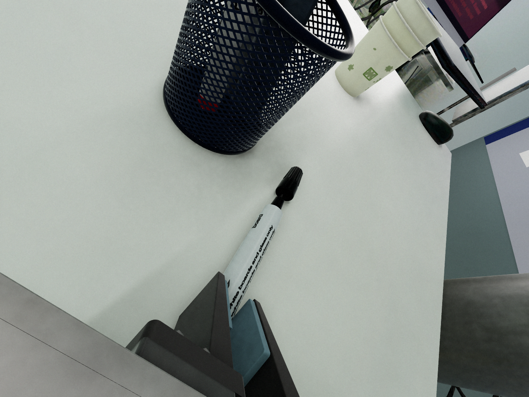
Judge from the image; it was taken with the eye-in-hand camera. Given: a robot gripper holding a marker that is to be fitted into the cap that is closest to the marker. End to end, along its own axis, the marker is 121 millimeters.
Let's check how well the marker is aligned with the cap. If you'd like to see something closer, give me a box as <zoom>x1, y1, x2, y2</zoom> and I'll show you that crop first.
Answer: <zoom>220, 140, 320, 240</zoom>
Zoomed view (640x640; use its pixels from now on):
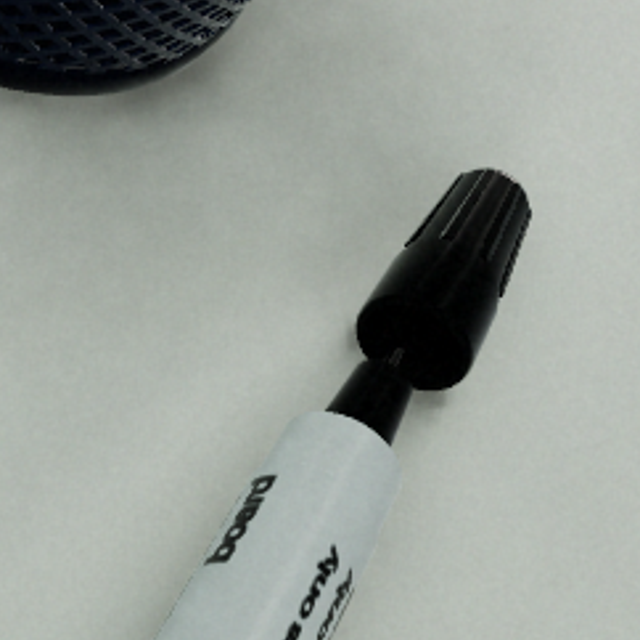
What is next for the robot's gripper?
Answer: It's lined up and straight, so push it straight in.
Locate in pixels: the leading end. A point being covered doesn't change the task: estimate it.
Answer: [399, 352]
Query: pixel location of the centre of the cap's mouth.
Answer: [412, 346]
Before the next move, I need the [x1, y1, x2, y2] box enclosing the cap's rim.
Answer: [363, 304, 461, 385]
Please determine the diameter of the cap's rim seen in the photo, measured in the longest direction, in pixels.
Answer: 105
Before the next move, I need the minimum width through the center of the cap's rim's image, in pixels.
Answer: 71
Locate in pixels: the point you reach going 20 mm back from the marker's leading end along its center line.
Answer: [340, 460]
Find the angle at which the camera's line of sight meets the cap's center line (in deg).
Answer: 47
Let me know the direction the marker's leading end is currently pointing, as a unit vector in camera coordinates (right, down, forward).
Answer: [0.40, -0.65, 0.65]
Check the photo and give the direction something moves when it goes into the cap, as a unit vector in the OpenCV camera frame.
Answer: [0.41, -0.66, 0.63]
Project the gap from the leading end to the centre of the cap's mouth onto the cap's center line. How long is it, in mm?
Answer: 0.9 mm
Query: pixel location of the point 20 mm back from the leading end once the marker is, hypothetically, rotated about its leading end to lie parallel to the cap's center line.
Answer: [338, 462]
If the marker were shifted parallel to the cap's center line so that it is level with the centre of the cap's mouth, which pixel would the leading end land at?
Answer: [401, 348]
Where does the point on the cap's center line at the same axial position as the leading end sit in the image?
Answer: [409, 350]
